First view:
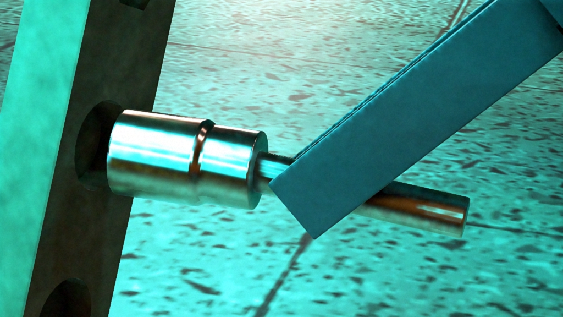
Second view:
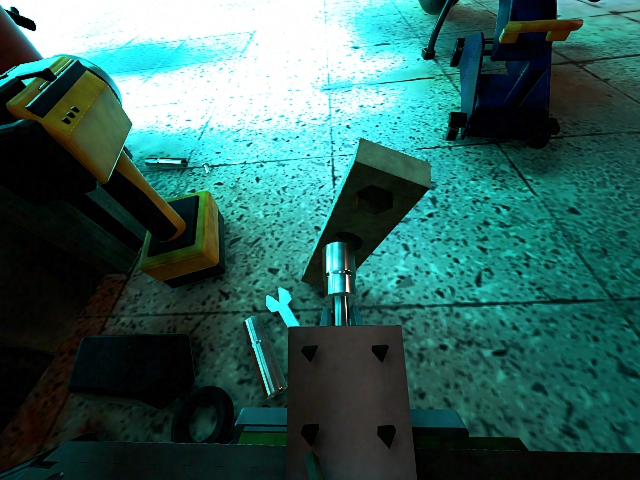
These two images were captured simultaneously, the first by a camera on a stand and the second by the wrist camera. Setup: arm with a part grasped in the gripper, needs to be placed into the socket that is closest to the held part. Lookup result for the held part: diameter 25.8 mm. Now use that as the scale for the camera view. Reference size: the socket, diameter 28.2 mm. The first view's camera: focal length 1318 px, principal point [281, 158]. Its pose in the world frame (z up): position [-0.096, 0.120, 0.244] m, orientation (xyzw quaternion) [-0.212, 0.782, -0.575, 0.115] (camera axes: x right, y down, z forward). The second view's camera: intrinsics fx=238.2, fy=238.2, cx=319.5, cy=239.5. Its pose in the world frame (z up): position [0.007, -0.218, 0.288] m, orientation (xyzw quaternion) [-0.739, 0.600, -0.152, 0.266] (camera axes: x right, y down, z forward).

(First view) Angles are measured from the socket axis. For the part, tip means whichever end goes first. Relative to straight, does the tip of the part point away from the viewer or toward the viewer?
toward
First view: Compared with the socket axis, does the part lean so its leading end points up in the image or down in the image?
down
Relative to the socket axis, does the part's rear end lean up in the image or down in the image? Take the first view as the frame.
up
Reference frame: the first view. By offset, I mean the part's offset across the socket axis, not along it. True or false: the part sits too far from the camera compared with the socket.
False
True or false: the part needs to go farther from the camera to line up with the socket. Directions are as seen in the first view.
True
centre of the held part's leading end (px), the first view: [121, 151]
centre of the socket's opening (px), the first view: [102, 145]
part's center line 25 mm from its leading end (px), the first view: [202, 162]
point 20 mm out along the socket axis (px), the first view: [157, 158]
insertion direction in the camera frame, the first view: [-0.88, -0.20, 0.42]
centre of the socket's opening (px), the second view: [346, 241]
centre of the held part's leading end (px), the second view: [338, 250]
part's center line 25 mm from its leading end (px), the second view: [339, 277]
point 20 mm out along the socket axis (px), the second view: [342, 261]
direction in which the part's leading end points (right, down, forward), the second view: [0.00, -0.82, 0.58]
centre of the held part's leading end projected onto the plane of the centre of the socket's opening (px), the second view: [340, 239]
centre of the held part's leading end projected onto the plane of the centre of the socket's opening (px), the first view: [91, 144]
